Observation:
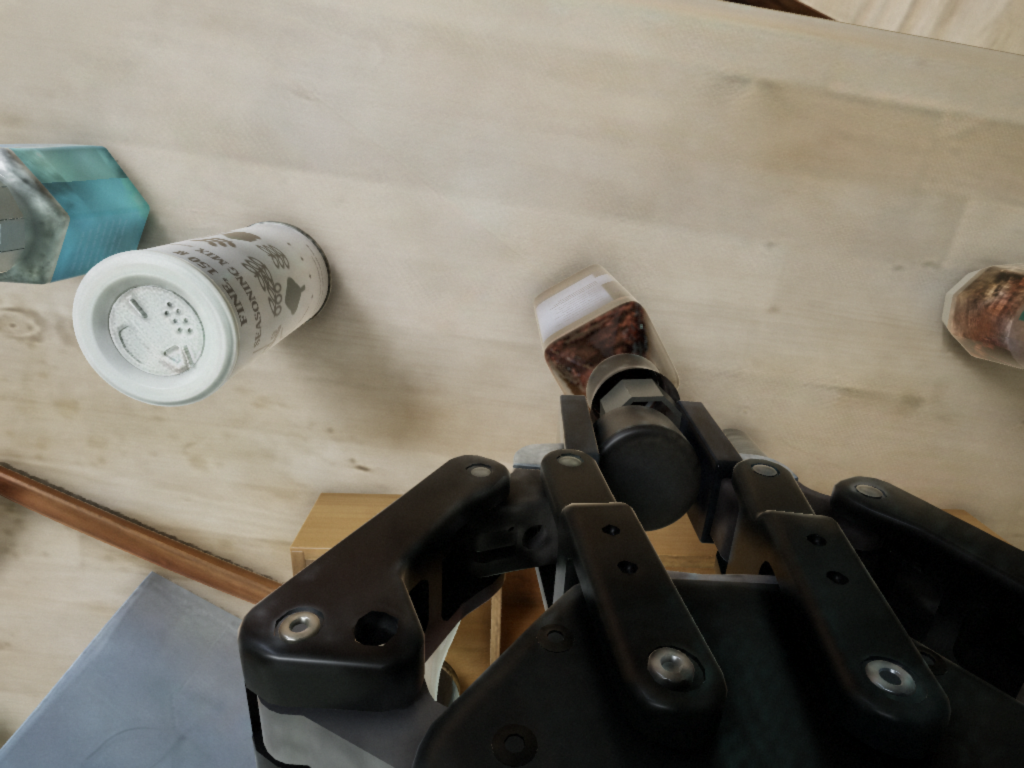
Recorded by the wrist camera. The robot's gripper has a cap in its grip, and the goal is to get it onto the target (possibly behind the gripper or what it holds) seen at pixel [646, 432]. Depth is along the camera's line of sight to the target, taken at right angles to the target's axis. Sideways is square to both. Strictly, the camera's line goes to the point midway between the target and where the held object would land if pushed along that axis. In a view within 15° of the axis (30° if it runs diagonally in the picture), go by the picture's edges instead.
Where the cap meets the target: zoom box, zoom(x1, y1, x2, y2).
zoom(540, 370, 720, 550)
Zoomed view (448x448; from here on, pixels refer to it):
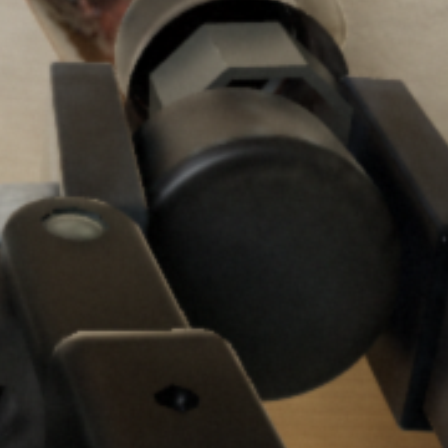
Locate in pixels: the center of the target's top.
(264, 155)
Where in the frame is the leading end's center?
(228, 206)
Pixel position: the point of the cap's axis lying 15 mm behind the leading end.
(257, 263)
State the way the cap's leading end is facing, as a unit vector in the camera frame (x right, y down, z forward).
[0.01, -0.25, 0.97]
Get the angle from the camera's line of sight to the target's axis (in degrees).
27 degrees
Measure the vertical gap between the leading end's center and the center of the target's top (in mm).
3.4 mm
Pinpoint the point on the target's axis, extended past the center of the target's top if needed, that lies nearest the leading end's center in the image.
(271, 168)
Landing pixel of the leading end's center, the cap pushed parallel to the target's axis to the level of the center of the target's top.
(222, 193)
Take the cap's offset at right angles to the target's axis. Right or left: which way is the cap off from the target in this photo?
It's off to the left.
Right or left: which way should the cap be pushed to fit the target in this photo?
It should be pushed to the right.
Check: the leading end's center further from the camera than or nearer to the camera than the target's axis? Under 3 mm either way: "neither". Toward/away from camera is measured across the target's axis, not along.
neither
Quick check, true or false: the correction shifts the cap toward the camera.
True
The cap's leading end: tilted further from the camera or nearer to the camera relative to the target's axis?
Further
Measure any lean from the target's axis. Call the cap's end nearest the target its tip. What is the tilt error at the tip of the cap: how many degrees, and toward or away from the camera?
5° away from the camera
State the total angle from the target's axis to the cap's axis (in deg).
5 degrees
